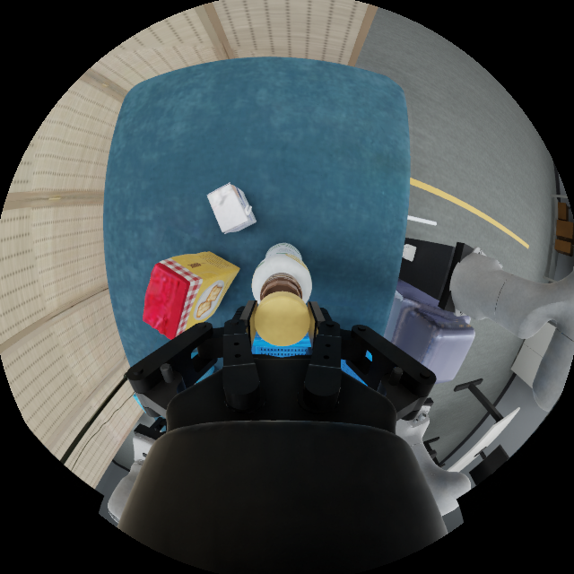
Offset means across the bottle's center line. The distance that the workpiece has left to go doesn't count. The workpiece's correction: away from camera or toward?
Toward the camera.
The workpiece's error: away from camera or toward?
Away from the camera.
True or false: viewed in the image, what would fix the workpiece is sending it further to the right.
False
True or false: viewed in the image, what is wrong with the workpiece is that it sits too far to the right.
True
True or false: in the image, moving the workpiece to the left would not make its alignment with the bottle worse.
True
